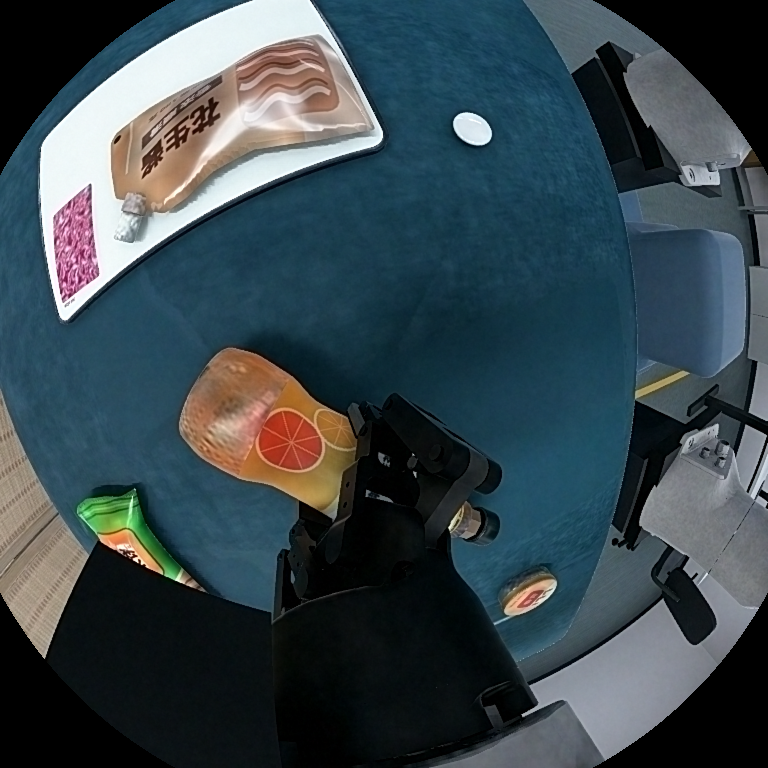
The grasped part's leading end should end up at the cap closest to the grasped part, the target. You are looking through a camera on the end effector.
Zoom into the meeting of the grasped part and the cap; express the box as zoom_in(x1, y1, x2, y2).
zoom_in(410, 470, 510, 570)
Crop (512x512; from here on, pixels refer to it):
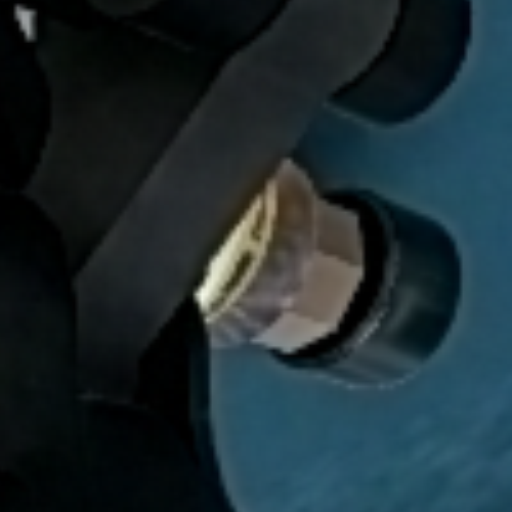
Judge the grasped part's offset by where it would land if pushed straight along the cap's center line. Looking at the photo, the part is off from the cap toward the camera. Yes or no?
Yes
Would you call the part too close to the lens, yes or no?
Yes
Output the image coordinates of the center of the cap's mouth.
[320, 275]
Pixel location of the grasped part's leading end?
[305, 275]
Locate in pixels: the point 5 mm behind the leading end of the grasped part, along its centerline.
[282, 266]
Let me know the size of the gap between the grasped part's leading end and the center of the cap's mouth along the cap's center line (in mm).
5
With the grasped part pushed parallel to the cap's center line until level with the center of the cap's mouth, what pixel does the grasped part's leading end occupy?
[326, 282]
